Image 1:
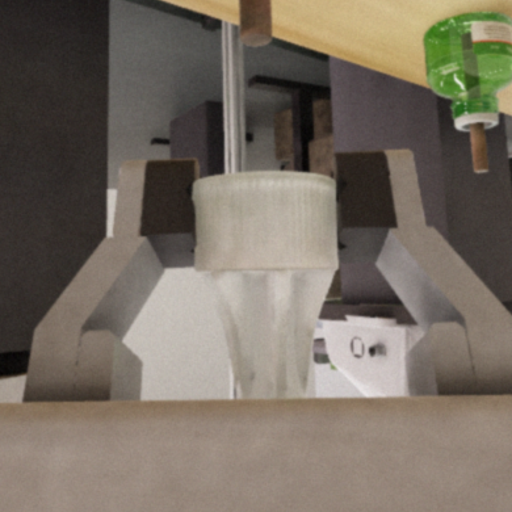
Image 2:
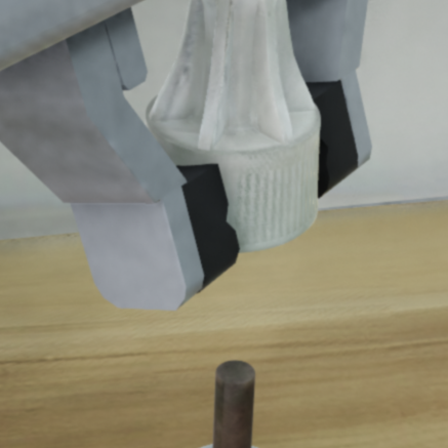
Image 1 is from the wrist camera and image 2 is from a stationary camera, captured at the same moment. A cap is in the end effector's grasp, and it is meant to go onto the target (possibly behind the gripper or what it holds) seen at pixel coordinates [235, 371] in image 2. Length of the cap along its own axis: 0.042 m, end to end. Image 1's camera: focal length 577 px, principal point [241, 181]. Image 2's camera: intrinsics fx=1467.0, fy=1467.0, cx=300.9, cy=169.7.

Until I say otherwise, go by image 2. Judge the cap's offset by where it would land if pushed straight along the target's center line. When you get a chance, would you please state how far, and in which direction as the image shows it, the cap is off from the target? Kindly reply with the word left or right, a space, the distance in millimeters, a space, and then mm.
left 2.3 mm
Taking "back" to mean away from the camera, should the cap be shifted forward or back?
forward
